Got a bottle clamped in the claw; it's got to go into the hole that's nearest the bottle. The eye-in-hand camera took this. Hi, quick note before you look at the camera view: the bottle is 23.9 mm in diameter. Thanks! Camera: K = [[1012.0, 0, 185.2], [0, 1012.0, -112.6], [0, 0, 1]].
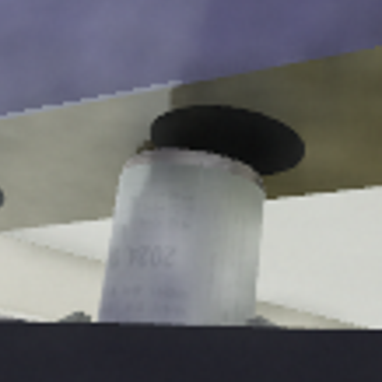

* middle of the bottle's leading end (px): [194, 170]
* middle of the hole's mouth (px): [226, 142]
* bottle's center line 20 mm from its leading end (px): [178, 297]
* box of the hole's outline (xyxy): [149, 105, 305, 177]
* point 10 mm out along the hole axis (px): [219, 202]
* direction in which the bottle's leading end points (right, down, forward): [0.13, -0.83, 0.54]
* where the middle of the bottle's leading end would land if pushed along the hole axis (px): [196, 160]
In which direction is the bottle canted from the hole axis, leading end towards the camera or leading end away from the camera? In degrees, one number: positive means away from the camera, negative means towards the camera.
-6
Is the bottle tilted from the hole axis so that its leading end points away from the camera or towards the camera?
towards
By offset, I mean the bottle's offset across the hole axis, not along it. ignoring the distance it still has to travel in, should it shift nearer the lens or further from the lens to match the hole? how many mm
nearer the lens, 8.1 mm
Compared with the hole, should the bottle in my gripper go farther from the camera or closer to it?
It should go closer to the camera.
